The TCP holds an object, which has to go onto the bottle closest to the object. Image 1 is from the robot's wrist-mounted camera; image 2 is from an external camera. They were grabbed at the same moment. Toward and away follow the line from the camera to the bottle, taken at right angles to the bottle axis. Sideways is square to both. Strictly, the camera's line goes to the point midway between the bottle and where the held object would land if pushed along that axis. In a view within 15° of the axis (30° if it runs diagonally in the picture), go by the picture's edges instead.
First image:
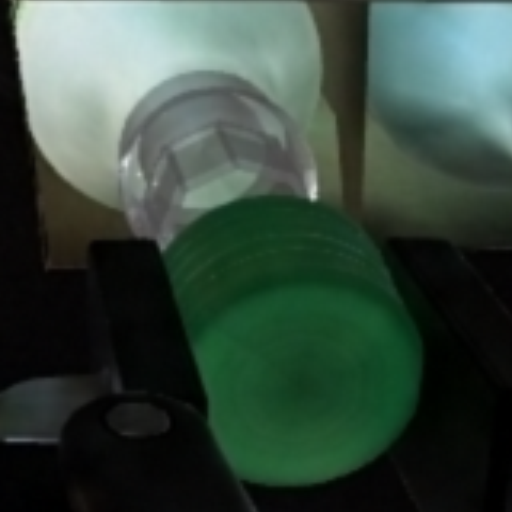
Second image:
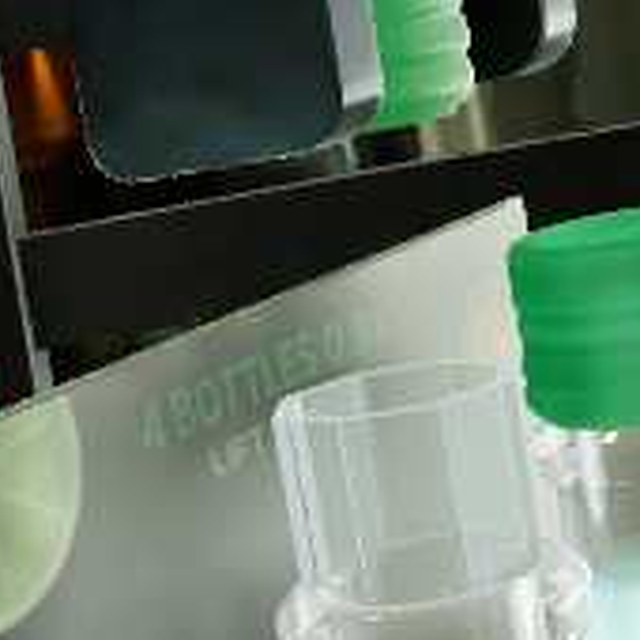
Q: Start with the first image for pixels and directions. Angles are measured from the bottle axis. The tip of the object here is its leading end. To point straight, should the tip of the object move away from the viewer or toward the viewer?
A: away

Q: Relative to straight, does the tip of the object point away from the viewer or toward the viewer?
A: toward

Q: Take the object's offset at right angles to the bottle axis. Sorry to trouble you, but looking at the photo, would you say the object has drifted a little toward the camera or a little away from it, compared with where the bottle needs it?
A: toward

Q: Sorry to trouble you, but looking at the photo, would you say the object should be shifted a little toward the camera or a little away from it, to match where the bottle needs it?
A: away

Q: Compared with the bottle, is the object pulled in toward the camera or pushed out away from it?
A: Pulled in
